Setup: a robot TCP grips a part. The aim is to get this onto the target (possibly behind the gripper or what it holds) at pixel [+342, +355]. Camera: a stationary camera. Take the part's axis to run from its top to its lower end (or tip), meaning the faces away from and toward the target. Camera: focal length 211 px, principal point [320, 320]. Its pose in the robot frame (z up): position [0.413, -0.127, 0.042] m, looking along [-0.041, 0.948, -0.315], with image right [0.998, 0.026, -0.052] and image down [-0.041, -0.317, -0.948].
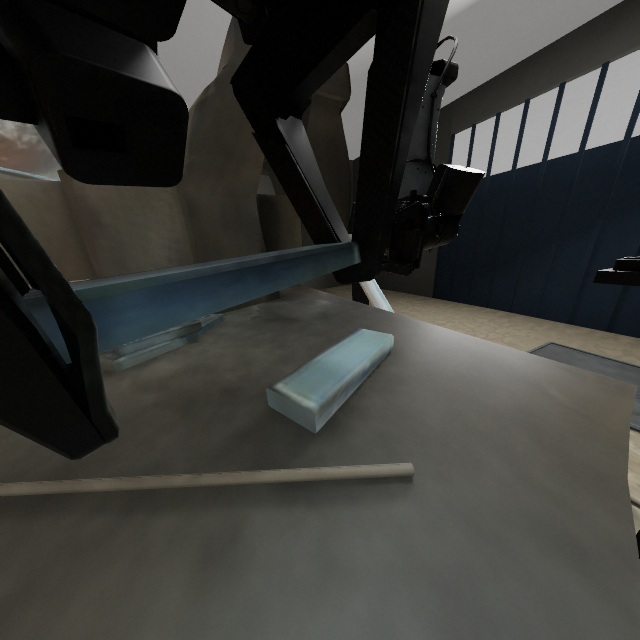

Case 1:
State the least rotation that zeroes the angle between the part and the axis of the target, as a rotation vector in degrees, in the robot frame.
[-3, 3, 0]
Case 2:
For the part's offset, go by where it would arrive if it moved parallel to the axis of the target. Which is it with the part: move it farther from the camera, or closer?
Move it farther from the camera, 22.7 mm.
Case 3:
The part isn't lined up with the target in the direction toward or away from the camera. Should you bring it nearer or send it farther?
Farther
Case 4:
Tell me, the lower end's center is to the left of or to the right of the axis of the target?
left
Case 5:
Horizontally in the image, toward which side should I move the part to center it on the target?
The right.
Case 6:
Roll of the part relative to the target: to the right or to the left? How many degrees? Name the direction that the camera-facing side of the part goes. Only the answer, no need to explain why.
1° left
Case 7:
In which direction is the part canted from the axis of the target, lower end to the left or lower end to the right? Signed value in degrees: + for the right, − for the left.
3
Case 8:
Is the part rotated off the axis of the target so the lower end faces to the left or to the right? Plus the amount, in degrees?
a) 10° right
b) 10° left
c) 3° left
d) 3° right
d
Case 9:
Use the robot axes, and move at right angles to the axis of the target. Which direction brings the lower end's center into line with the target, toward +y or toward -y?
+y
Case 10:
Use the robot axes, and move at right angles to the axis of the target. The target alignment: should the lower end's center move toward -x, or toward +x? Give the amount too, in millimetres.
19.6 mm +x
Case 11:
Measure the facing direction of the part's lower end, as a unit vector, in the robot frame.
[0.05, 0.06, -1.00]
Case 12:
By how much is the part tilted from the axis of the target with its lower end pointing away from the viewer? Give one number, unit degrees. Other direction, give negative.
3
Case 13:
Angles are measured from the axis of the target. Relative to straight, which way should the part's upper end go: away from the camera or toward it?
Its upper end should go away from the camera.
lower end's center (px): [262, 285]
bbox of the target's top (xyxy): [264, 327, 394, 413]
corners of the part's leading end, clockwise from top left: [55, 331], [315, 264], [362, 263], [62, 366]
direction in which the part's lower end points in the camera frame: [0.11, 0.93, 0.36]
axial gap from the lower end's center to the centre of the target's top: 31.8 mm
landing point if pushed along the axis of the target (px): [278, 400]
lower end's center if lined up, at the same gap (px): [340, 270]
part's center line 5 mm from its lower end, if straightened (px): [259, 263]
